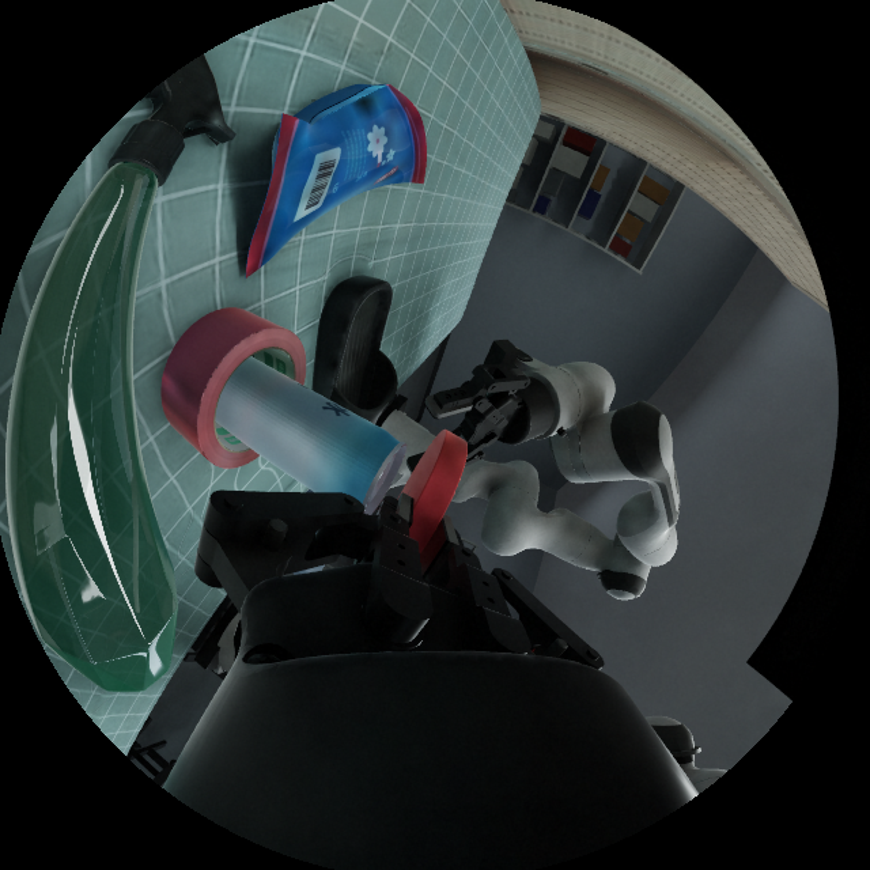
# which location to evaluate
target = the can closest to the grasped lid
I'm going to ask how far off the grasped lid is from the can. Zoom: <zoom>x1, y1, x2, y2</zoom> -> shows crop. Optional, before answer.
<zoom>320, 390, 560, 630</zoom>
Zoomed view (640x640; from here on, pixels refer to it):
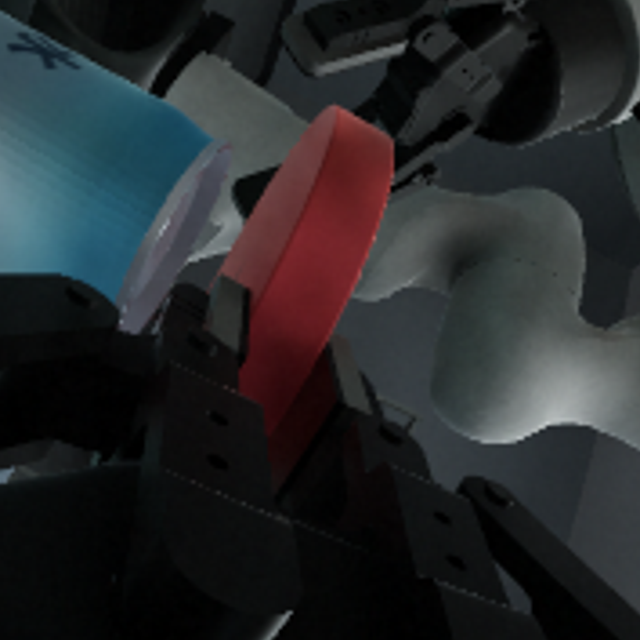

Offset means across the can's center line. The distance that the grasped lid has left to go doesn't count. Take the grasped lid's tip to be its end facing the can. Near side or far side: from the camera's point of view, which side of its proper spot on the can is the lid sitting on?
Far side

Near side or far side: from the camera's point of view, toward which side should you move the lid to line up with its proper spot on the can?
Near side

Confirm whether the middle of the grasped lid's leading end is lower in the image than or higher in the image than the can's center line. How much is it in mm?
1 mm lower

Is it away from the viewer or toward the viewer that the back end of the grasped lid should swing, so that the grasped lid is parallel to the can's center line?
Toward

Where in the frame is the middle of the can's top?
(176, 247)

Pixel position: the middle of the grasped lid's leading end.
(232, 283)

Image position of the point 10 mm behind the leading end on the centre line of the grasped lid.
(269, 302)

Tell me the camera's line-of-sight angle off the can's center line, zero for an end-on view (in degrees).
82

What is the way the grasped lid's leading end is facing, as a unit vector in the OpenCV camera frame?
[-0.87, -0.49, -0.10]

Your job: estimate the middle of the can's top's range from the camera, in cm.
17.4 cm

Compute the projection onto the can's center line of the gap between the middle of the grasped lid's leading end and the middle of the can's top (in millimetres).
12

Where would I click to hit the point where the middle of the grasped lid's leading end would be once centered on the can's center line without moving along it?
(228, 275)

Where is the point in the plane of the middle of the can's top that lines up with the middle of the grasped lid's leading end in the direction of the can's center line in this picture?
(186, 257)

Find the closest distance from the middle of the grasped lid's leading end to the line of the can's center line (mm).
23
